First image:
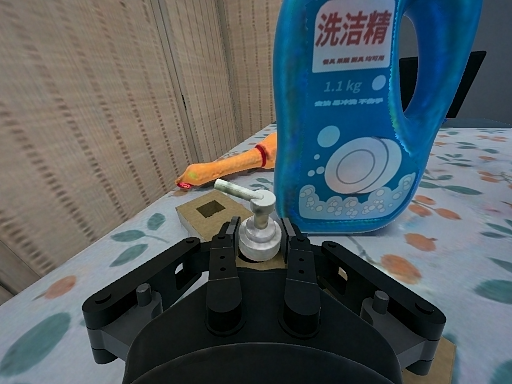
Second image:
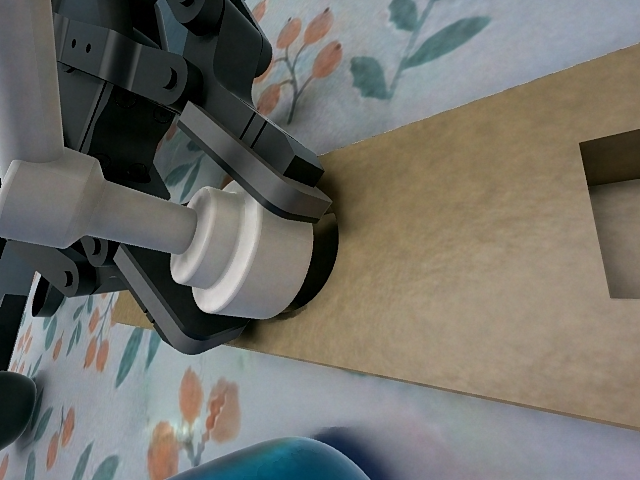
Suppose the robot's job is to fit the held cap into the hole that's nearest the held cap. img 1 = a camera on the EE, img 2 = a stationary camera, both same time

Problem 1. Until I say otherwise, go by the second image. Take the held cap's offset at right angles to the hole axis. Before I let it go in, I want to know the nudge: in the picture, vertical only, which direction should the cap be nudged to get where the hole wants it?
Up
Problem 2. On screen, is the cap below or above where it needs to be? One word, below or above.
below
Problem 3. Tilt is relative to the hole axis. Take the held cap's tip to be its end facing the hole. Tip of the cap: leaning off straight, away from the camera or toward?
Toward
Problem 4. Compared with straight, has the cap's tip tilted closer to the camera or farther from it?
Closer to the camera.
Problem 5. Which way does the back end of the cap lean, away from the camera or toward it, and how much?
Away from the camera, 9 degrees.
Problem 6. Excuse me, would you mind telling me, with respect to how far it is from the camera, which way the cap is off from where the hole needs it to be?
Too far from the camera
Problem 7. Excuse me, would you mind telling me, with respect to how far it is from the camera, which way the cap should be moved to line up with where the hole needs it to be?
Nearer the camera
